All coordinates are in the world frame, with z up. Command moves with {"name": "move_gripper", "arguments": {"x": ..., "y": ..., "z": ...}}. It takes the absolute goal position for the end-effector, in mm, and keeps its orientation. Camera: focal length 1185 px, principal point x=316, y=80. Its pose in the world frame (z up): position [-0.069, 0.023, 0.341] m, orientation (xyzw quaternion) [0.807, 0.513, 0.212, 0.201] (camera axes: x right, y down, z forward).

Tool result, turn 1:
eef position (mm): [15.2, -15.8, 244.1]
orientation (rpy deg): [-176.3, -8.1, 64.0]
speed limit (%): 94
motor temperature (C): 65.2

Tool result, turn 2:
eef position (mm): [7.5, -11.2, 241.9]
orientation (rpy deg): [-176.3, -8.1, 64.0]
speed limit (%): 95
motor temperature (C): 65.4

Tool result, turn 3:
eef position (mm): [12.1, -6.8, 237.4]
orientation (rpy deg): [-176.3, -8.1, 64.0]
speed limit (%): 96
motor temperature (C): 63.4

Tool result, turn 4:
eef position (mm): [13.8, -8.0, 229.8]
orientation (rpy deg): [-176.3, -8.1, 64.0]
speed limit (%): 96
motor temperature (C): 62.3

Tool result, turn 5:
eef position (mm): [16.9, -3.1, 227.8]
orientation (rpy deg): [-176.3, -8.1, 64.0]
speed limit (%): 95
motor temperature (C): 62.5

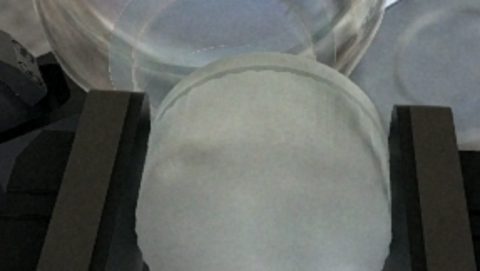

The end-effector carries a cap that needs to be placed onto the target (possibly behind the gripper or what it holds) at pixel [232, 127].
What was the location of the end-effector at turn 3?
[12.1, -6.8, 237.4]
